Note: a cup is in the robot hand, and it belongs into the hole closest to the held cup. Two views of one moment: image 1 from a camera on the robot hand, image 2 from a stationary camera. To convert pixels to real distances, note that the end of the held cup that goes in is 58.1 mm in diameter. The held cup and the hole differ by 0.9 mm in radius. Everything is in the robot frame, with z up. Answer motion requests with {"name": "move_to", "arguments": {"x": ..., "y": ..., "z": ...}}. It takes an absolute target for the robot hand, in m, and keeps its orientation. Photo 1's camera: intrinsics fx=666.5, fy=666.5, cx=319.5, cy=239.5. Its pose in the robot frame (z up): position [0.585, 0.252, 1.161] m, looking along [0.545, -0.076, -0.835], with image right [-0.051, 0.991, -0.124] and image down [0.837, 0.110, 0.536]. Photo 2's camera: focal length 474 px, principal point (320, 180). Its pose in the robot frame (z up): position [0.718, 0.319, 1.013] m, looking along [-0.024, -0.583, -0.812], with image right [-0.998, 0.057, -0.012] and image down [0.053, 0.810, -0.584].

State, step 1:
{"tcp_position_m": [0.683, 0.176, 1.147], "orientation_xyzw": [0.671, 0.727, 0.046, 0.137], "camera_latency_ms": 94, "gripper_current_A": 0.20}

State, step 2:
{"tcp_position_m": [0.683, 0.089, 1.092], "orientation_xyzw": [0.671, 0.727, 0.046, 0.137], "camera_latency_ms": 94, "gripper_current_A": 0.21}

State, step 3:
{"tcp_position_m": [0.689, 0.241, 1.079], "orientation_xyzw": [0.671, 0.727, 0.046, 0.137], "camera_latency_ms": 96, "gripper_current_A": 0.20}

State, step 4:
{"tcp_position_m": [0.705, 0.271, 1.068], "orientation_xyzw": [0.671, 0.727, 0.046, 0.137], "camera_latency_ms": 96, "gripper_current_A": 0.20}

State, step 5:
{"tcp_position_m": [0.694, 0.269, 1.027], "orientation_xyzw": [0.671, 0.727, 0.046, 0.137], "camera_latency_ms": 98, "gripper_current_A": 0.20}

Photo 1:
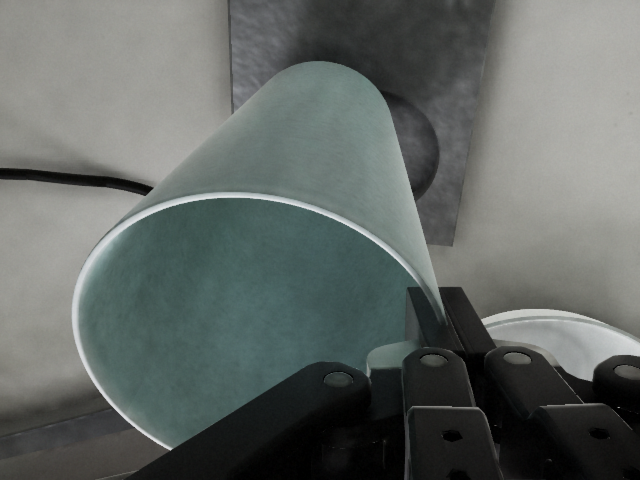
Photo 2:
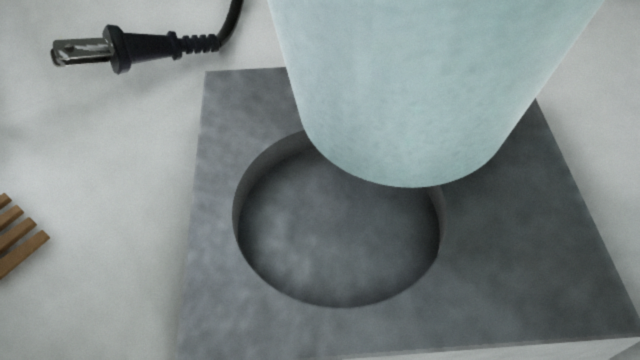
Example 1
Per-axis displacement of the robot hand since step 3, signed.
[0.005, 0.028, -0.052]
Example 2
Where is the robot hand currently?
[0.694, 0.269, 1.027]
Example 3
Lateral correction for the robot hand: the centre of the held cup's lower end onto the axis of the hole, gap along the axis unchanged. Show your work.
Now at [0.694, 0.269, 1.027]
Move by [0.018, 0.019, 0.000]
x: 0.694 + 0.018 = 0.712
y: 0.269 + 0.019 = 0.288
z: 1.027 + 0.000 = 1.027
Final answer: {"name": "move_to", "arguments": {"x": 0.712, "y": 0.288, "z": 1.027}}
